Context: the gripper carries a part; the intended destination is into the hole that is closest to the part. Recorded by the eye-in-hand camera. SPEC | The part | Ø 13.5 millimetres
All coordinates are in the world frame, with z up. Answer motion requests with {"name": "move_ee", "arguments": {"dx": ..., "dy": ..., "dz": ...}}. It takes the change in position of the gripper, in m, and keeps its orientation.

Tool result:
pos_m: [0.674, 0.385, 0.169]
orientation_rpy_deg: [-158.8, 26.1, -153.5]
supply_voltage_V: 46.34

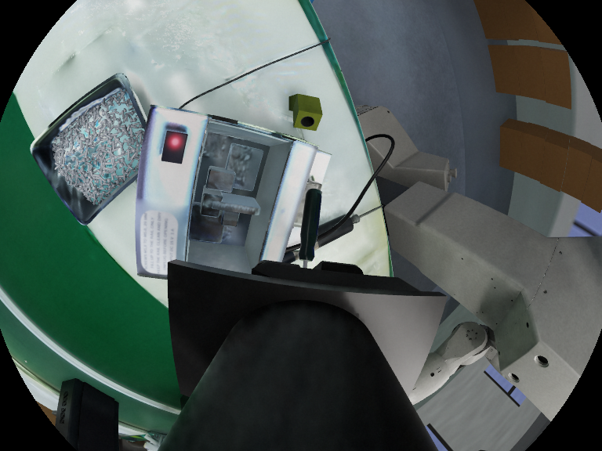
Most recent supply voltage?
46.34 V
